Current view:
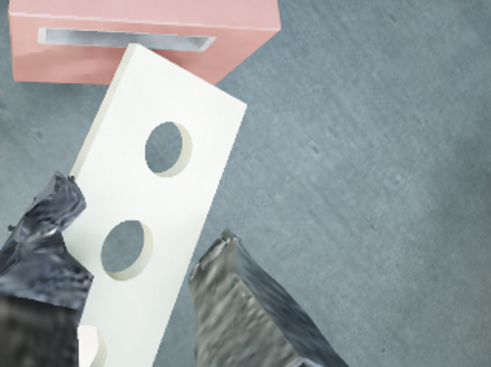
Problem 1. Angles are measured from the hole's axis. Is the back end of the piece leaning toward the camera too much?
No
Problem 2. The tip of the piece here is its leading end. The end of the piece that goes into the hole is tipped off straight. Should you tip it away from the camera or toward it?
away
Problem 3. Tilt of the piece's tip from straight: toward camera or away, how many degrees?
Toward, 7°
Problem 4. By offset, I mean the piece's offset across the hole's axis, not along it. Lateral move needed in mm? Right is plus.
-13.4 mm
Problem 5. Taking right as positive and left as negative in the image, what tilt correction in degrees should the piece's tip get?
-25°
